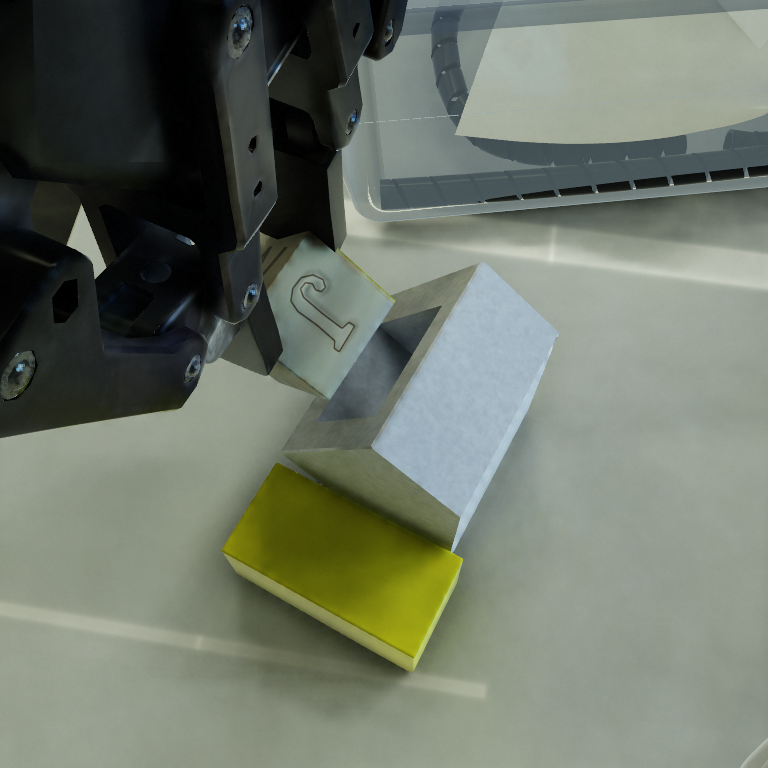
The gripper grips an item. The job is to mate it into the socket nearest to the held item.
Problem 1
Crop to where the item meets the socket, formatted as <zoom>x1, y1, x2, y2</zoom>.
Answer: <zoom>240, 220, 510, 490</zoom>
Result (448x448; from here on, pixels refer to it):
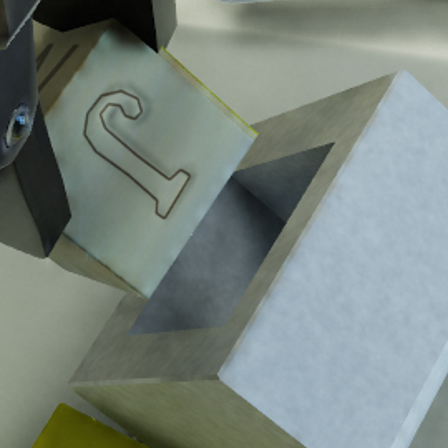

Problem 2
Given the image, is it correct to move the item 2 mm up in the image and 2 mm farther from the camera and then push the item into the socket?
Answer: Not yet. Swing the item's tail end 10.4° farther from the camera, pivoting on its leading end. Roll it 9.1° counterclockwise, as seen from its tail end. Then make that move, and guide it straight in.

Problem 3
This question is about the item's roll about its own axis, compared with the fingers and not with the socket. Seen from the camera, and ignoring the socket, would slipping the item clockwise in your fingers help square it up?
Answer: No

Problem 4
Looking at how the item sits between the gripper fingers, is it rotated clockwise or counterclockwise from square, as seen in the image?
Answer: Clockwise

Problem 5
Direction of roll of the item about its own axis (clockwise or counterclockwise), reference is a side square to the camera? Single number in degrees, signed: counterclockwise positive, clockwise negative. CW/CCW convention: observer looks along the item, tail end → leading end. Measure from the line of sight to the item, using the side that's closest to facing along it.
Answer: 13.5
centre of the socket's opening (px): [226, 242]
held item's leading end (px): [158, 205]
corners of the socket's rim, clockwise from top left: [228, 173], [337, 139], [224, 325], [124, 337]
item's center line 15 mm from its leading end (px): [89, 147]
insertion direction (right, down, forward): [0.72, 0.60, 0.35]
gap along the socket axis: 13 mm
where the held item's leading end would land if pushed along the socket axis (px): [220, 256]
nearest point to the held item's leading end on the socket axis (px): [165, 191]
